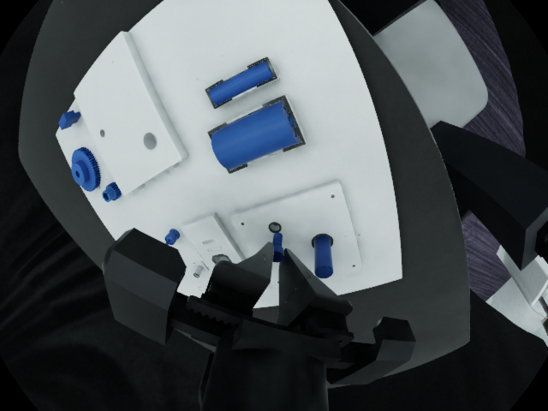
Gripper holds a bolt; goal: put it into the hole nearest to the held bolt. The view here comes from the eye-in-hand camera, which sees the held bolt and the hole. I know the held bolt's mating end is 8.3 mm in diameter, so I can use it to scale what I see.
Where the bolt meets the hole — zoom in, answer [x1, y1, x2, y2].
[220, 210, 320, 310]
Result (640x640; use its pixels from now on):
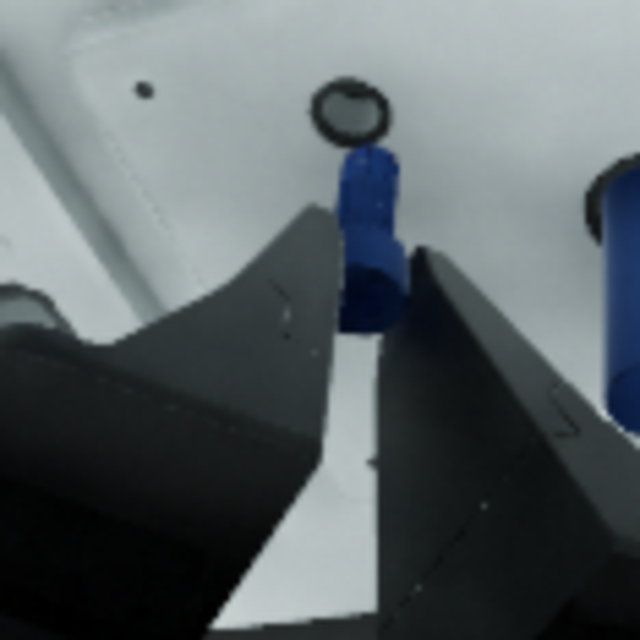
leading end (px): (370, 167)
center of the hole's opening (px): (350, 114)
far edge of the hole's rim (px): (346, 137)
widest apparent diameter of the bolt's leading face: 57 px
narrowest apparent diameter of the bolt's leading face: 45 px
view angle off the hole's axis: 37 deg
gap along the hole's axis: 11.0 mm
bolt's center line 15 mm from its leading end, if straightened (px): (356, 235)
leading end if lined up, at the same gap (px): (340, 158)
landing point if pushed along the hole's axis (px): (380, 122)
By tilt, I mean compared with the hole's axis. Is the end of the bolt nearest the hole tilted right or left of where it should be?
left
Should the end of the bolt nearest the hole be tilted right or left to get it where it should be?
right
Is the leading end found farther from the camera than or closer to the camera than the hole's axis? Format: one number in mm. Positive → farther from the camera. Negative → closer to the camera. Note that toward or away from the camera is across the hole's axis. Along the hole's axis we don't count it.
0.3
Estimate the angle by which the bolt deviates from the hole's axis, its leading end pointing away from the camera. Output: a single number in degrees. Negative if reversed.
2
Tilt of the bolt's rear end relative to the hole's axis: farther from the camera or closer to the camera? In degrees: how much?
2 deg closer
